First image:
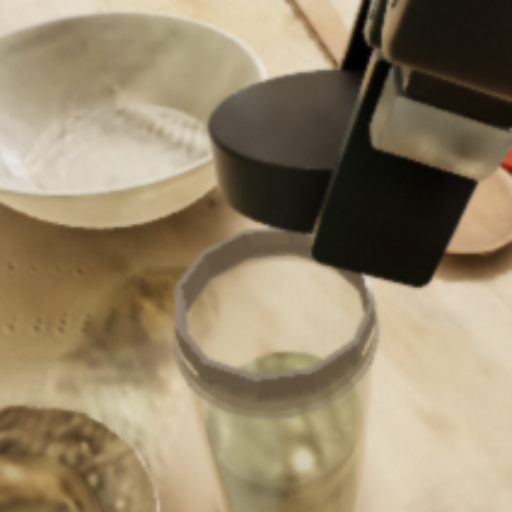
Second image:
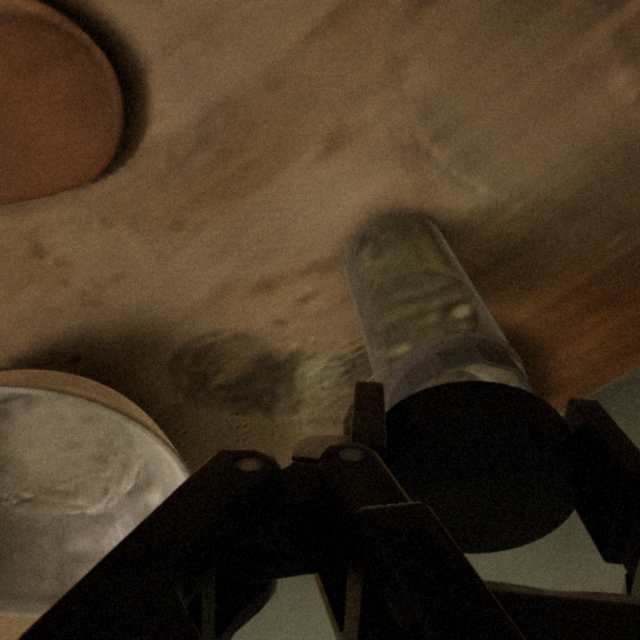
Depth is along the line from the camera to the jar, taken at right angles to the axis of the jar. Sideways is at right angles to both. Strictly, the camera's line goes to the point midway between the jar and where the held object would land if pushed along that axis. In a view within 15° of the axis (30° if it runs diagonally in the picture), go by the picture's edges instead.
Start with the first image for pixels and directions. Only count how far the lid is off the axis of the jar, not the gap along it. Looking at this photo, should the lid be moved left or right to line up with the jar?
It should be moved left.

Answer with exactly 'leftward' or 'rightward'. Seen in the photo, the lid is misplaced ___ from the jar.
rightward

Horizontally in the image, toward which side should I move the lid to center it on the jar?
The left.

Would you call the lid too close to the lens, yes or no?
No

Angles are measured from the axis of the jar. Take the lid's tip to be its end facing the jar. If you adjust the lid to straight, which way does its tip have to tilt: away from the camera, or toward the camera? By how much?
Away from the camera, 13 degrees

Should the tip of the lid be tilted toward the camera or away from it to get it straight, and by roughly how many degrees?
Away from the camera, 13°

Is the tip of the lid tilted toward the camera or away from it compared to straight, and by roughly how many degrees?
Toward the camera, 13°

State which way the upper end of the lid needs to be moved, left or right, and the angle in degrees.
Right, 3 degrees
